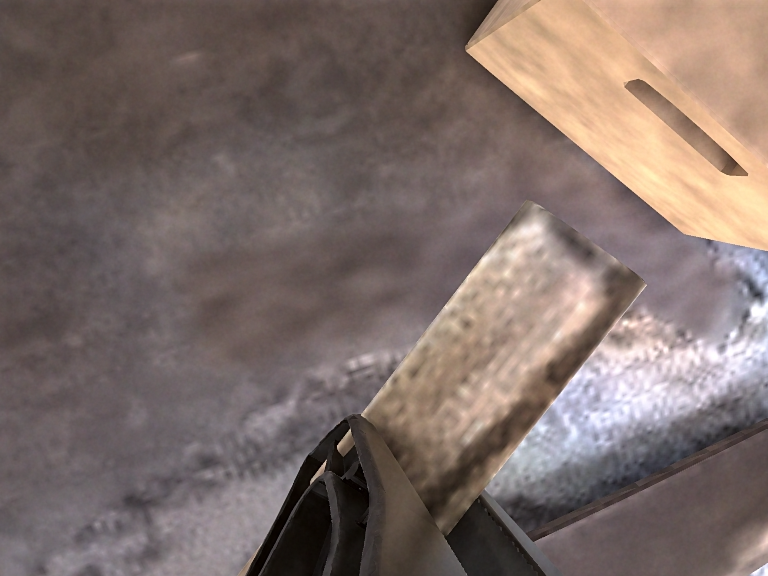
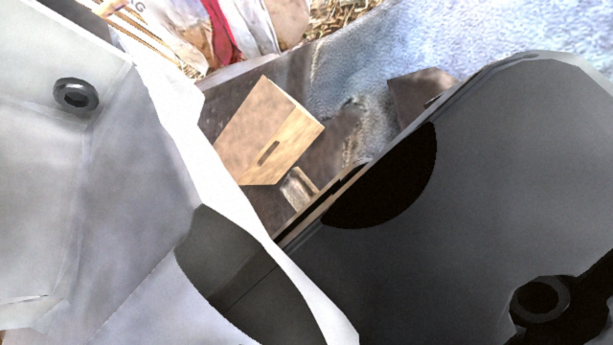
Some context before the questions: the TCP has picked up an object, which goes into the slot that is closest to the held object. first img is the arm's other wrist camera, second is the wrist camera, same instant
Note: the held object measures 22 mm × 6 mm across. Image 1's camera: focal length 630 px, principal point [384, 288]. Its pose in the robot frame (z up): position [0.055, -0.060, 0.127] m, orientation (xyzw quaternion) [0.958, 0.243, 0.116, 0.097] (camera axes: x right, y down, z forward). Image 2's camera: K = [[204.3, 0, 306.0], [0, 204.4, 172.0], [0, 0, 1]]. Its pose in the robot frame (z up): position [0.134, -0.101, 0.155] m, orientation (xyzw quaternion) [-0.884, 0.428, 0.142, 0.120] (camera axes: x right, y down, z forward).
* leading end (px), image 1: [585, 241]
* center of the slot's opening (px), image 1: [686, 129]
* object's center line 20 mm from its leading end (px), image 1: [505, 342]
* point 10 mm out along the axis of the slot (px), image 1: [644, 184]
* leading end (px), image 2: [288, 178]
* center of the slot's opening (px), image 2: [267, 154]
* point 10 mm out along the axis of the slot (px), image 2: [276, 164]
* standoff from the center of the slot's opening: 21 mm
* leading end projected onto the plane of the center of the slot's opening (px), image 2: [268, 155]
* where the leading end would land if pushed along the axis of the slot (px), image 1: [673, 126]

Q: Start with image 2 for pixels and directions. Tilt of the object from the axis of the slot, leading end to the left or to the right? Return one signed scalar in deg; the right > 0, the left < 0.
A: 1

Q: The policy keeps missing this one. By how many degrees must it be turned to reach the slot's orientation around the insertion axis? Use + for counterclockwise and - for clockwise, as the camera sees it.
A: -23°

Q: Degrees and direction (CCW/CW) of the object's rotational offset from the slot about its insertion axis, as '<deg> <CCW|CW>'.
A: 23 CCW

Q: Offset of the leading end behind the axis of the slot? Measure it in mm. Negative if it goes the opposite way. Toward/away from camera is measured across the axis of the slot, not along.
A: 3

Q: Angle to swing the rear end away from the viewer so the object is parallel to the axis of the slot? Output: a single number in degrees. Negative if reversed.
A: 1
